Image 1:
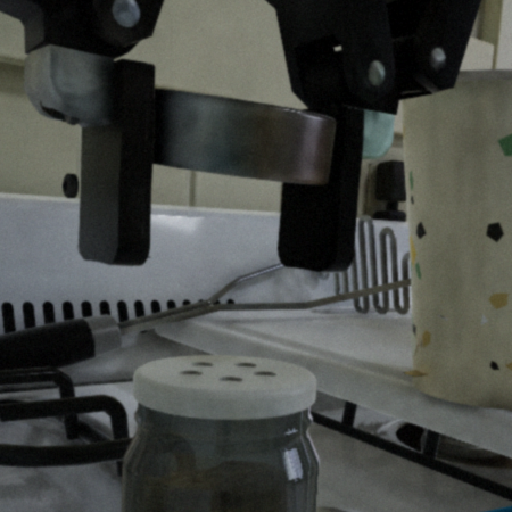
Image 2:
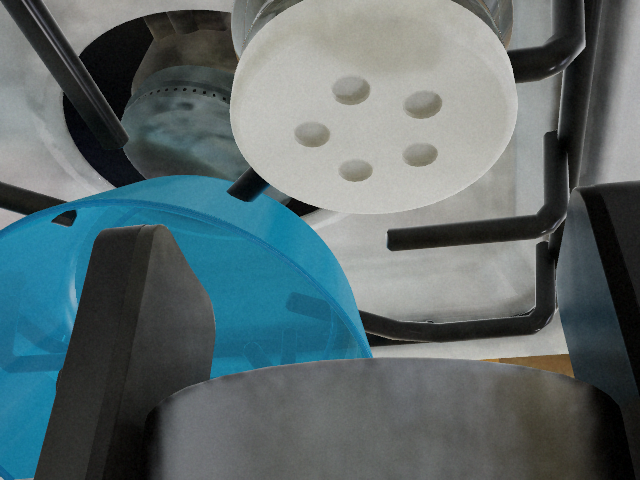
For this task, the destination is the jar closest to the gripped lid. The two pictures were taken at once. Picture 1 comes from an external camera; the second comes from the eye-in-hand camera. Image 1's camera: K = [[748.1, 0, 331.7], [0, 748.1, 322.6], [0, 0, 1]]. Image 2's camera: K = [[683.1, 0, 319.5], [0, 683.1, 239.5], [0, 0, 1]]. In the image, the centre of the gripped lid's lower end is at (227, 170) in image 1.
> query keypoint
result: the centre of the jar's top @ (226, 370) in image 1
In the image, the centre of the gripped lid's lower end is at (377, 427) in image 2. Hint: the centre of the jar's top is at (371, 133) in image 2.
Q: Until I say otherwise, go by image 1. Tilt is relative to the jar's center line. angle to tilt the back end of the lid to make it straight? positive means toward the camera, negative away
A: -5.6°
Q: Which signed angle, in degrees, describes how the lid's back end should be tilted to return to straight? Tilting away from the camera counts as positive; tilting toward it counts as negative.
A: +5.6°
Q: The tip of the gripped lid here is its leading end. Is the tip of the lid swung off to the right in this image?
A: No.
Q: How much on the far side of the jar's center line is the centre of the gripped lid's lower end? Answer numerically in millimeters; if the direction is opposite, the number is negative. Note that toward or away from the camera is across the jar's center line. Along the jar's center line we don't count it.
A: 4.1
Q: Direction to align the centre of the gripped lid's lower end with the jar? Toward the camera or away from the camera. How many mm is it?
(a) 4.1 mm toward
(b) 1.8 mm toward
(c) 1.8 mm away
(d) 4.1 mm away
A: a
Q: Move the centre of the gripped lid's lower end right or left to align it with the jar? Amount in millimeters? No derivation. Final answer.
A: Right, 1.9 mm
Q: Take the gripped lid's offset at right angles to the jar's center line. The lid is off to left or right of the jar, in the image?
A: Left
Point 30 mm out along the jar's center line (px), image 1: (233, 232)
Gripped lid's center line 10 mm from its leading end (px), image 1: (232, 122)
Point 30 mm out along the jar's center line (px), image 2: (376, 328)
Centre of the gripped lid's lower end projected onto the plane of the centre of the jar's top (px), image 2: (370, 109)
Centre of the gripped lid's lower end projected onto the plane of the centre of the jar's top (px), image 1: (218, 366)
